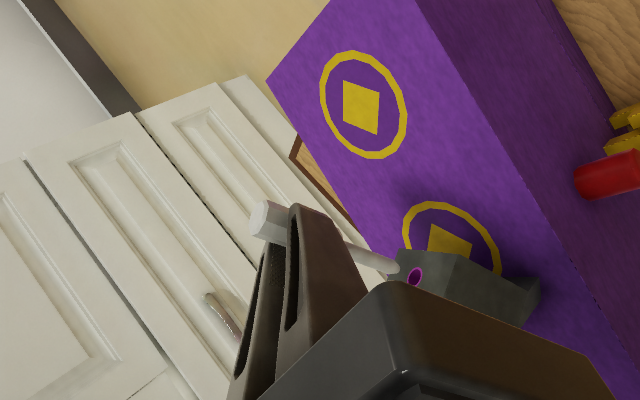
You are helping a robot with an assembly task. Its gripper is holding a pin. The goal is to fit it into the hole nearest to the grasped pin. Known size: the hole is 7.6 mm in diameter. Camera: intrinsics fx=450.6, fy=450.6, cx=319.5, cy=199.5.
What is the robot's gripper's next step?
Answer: Tilt the pin's rear end 5° toward the top of the picture and 7° to the far side, pivoting on its leading end. Move the pin 7.3 mm to the far side. Then guide it straight in.
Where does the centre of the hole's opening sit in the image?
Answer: [414, 277]
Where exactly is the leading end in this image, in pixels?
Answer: [397, 269]
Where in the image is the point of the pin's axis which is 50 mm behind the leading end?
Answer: [289, 228]
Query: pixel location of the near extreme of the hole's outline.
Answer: [419, 280]
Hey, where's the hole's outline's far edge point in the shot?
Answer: [409, 275]
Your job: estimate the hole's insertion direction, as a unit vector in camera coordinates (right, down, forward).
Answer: [0.83, 0.44, 0.35]
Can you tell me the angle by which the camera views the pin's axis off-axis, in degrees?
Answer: 50°
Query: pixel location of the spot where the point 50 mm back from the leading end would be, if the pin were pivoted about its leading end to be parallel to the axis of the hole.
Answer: [289, 215]
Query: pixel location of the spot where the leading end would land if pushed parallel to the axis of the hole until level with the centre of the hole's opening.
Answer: [424, 282]
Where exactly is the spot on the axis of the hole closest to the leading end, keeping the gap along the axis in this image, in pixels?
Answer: [388, 264]
